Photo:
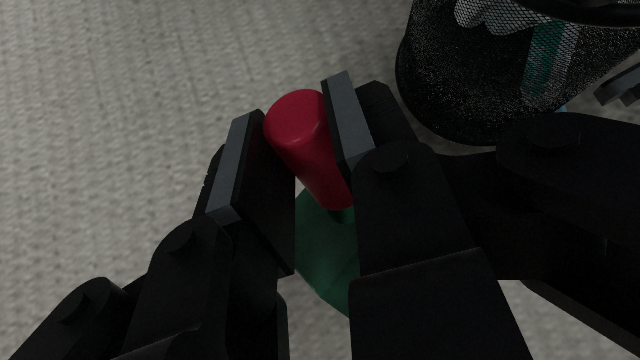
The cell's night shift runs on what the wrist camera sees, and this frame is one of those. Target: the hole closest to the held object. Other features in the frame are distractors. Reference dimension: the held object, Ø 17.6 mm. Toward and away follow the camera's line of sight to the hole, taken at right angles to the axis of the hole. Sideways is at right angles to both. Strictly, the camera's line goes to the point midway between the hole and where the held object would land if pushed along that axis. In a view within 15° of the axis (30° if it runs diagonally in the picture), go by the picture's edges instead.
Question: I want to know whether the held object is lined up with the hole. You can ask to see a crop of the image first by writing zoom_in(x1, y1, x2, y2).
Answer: zoom_in(220, 40, 440, 260)
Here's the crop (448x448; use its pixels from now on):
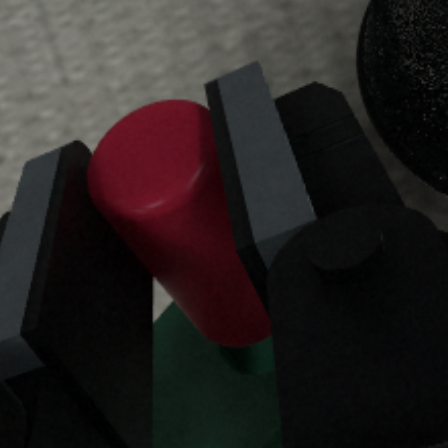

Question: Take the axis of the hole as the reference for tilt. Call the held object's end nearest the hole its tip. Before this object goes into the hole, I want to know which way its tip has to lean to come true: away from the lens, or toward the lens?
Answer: Toward the lens

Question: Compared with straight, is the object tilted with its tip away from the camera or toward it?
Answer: It's tilted with its tip away from the camera.

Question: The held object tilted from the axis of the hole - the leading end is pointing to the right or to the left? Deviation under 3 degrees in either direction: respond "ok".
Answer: left

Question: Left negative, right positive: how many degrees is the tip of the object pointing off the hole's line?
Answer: -5°

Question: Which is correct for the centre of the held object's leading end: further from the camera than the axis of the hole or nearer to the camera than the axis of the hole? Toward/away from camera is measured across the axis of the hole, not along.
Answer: further

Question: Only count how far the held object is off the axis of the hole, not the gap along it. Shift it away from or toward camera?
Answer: Toward
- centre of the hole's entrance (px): [269, 322]
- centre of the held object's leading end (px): [247, 298]
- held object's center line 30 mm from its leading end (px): [164, 175]
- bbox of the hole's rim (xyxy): [218, 274, 324, 374]
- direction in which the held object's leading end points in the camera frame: [0.38, 0.51, 0.78]
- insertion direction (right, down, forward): [0.55, 0.59, 0.60]
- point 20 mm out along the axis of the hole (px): [198, 242]
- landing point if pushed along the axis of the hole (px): [264, 317]
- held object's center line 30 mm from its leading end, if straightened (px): [126, 162]
